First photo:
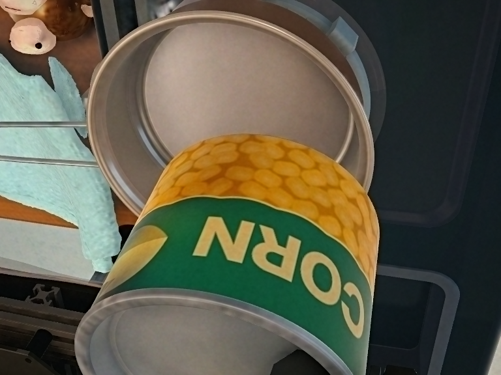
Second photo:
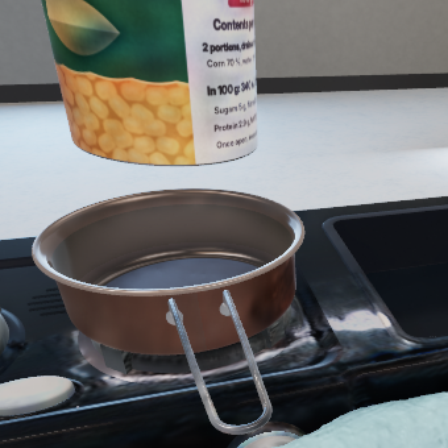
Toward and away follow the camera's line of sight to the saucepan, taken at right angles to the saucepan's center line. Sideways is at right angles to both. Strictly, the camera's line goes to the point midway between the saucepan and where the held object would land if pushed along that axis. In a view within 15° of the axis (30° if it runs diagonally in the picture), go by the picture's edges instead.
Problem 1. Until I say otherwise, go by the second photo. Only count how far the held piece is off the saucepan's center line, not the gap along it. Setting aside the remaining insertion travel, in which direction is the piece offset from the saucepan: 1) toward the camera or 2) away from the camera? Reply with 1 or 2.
2
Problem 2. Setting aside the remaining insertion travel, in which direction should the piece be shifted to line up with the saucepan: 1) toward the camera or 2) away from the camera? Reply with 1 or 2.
1
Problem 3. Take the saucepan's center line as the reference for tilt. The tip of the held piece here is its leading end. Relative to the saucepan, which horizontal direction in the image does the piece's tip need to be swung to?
Right
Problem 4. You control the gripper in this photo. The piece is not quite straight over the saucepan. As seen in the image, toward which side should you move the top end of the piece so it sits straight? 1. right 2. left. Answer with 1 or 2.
2
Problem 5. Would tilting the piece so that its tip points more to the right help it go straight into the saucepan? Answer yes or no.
yes
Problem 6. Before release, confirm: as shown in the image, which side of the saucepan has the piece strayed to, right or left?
Right
